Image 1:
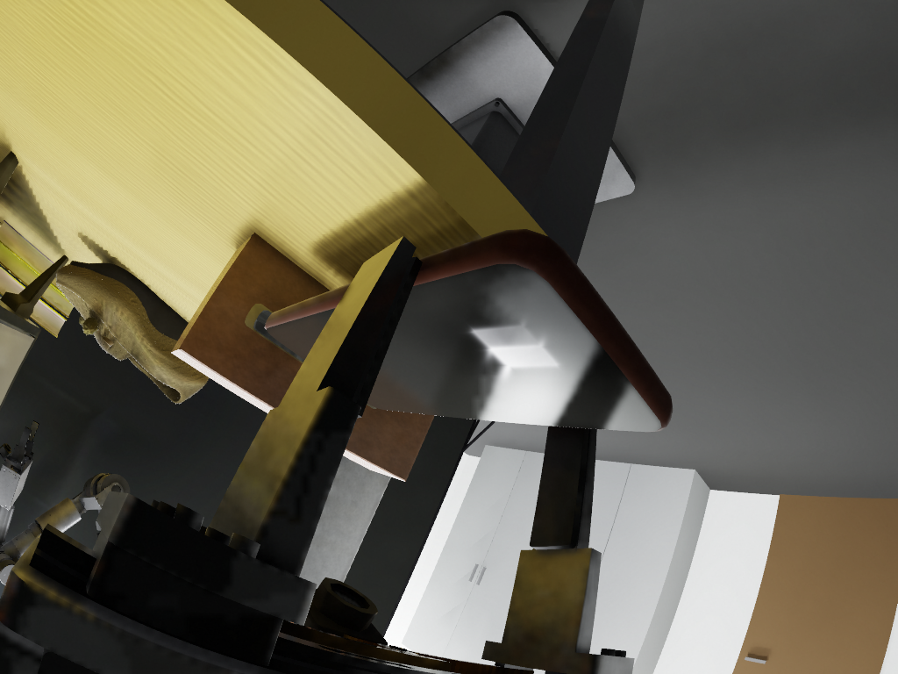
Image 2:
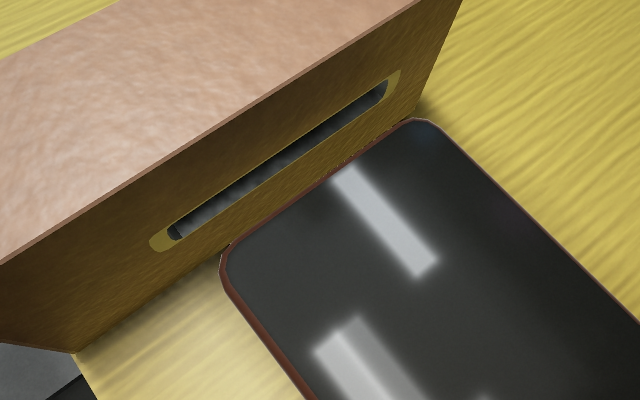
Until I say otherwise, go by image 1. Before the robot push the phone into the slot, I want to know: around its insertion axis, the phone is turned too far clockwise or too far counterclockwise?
Too far clockwise

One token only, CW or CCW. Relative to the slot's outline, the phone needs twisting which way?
CCW

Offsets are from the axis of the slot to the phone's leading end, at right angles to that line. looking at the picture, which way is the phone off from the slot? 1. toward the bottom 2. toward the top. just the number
1

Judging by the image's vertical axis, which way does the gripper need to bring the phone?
Up

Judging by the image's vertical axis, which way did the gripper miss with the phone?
Down

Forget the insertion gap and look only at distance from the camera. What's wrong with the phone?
Too close to the camera.
